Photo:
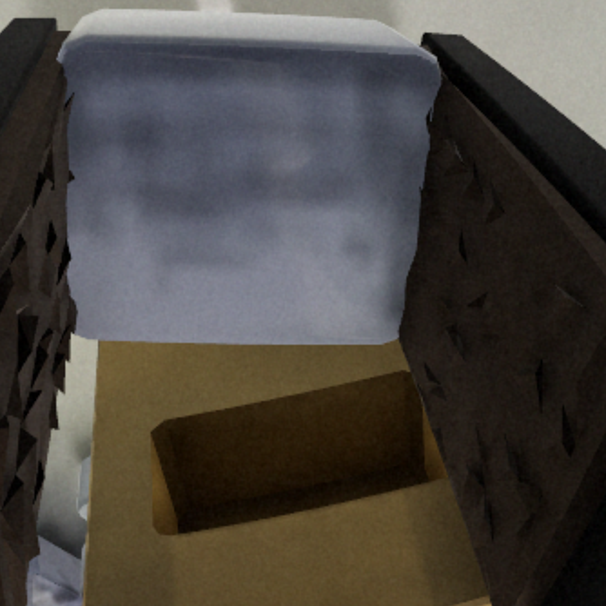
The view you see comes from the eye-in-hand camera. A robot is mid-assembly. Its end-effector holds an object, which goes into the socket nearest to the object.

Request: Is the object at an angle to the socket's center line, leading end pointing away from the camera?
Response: No
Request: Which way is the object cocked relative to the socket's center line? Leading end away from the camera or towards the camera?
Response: Towards
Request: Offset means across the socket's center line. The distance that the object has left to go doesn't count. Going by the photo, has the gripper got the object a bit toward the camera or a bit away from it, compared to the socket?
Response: A bit toward the camera, 2 mm.
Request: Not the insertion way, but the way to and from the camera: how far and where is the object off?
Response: 2 mm too close to the camera
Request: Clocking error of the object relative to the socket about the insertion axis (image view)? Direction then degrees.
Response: CW 2 deg
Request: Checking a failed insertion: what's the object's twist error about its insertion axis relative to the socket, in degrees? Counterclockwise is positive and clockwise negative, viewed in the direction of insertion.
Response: -2°
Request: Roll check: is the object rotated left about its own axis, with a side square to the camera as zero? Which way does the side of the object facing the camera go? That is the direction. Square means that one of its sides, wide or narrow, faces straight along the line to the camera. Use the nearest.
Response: No
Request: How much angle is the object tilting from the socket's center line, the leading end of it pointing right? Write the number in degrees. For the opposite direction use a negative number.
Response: -14
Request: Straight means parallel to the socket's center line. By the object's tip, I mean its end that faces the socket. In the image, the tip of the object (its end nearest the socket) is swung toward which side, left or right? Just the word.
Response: left
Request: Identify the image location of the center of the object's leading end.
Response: [230, 305]
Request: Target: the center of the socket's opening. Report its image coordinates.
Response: [297, 448]
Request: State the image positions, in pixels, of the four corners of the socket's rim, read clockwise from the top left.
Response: [150, 422], [416, 366], [466, 472], [153, 538]
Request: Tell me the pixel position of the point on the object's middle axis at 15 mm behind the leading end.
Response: [239, 160]
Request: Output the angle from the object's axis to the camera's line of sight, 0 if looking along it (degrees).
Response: 62 degrees
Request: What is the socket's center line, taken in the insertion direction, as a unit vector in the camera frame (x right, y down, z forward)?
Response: [0.20, 0.89, 0.40]
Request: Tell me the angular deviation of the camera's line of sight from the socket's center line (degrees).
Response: 47 degrees
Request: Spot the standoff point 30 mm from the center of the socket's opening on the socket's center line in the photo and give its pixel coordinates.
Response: [257, 218]
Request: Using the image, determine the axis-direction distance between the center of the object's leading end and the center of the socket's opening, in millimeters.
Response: 22 mm
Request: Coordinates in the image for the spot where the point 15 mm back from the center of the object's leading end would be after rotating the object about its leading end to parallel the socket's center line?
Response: [201, 167]
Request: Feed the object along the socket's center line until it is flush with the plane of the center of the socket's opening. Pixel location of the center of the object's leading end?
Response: [263, 465]
